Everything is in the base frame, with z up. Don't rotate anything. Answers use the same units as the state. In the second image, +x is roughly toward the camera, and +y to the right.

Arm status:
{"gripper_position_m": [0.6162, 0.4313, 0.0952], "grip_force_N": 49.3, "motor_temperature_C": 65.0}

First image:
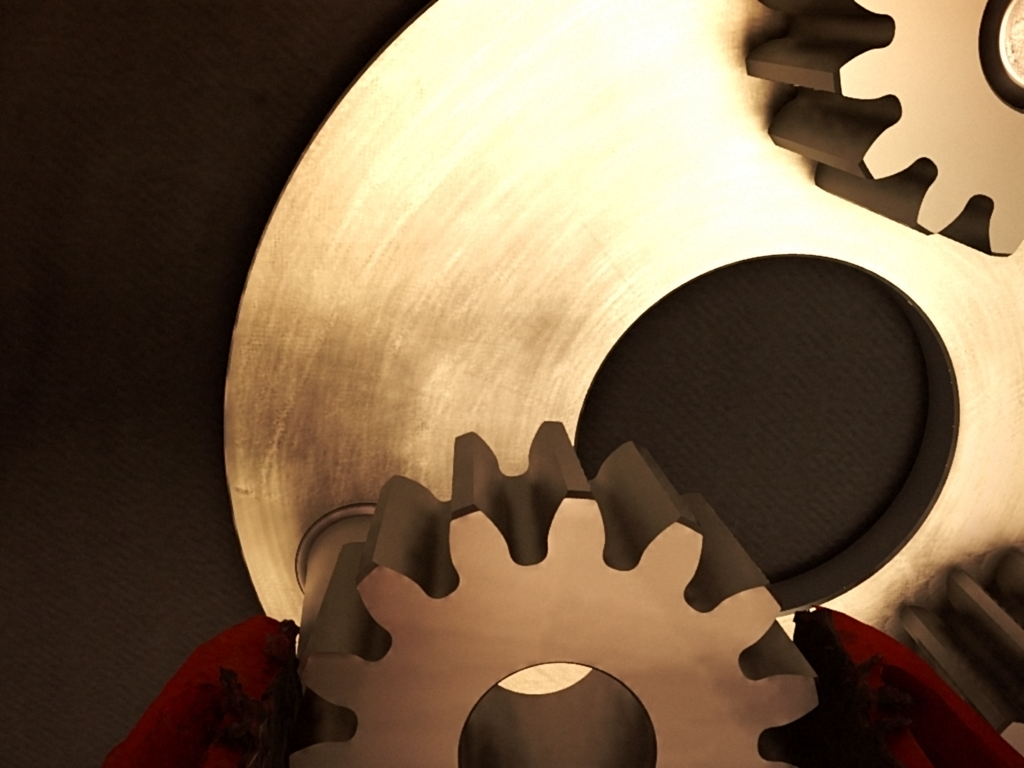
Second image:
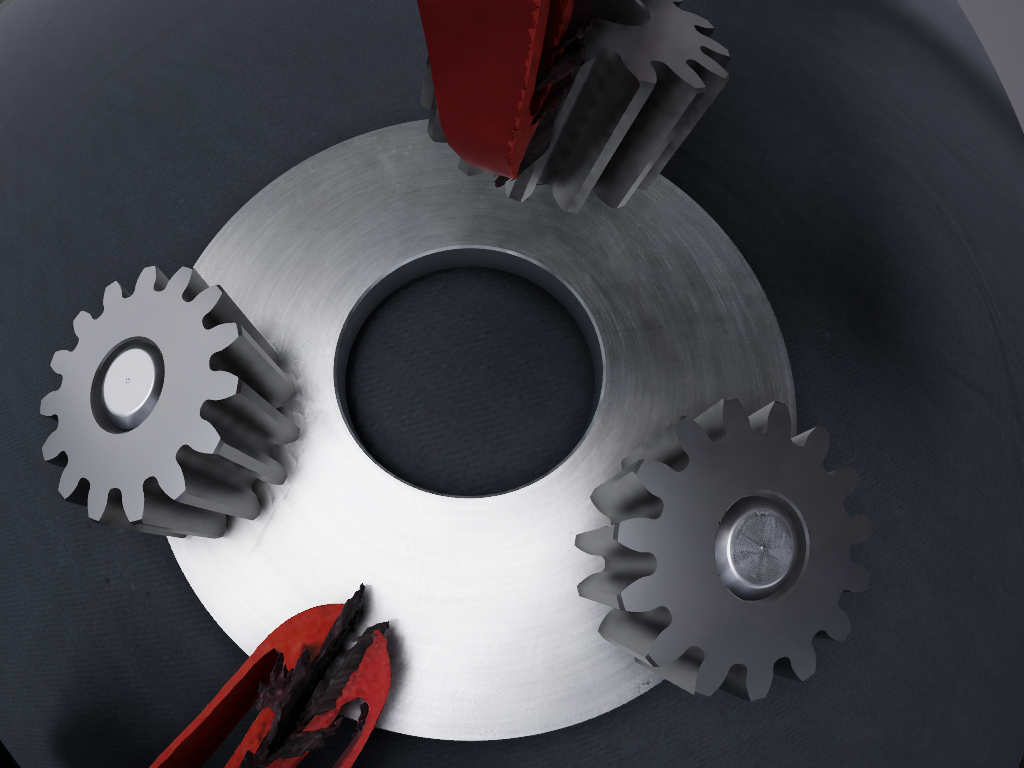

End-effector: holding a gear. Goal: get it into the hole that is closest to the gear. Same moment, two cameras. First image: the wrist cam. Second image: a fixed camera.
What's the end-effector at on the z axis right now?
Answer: 0.0952 m
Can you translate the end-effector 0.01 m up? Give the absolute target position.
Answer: [0.6162, 0.4313, 0.1052]
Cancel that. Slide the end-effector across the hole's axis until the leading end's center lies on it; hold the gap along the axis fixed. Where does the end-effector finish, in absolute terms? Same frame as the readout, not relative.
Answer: [0.6476, 0.4165, 0.0952]
